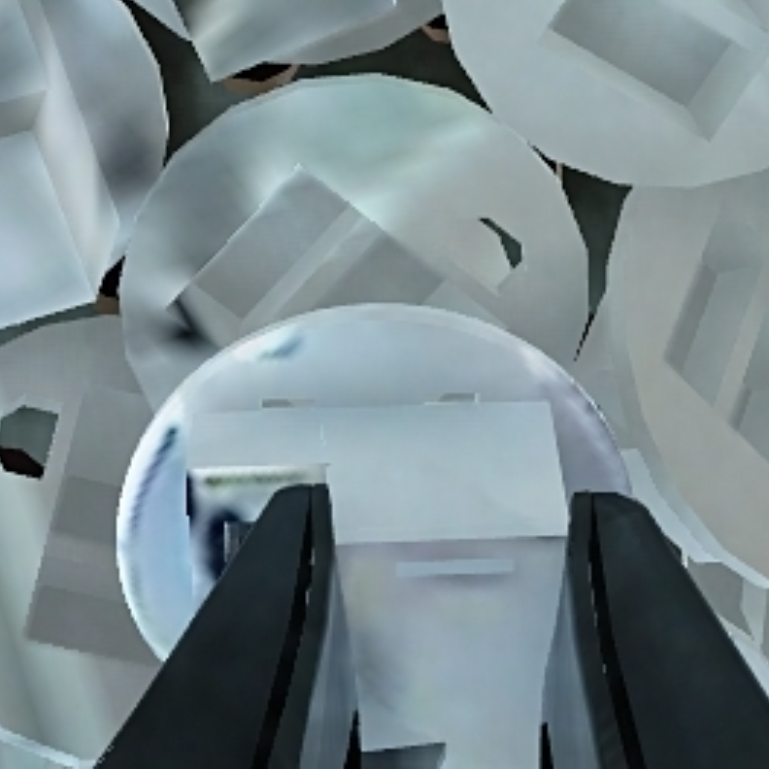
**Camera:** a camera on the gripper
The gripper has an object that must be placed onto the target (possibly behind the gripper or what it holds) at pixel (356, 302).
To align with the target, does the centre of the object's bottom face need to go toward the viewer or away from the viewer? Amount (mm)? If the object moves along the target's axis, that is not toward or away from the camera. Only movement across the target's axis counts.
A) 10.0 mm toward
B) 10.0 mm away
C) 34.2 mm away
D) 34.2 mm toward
A

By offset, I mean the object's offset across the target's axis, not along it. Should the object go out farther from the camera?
No

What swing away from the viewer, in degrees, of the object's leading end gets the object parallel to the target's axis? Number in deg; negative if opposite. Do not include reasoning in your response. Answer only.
0

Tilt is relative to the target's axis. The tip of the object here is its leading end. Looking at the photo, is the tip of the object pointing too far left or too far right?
It's pointing too far right.

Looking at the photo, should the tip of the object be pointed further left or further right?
It should be pointed further left.

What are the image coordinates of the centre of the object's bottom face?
(376, 519)

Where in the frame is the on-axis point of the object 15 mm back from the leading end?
(384, 683)

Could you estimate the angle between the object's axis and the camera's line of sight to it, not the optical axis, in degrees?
36

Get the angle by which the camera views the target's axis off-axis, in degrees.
29

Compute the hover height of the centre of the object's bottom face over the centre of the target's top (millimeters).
10.8

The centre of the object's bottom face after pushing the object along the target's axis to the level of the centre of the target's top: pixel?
(367, 426)

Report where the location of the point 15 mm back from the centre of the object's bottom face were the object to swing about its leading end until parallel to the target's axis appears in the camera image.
(391, 682)

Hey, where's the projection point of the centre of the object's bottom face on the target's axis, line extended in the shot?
(364, 385)
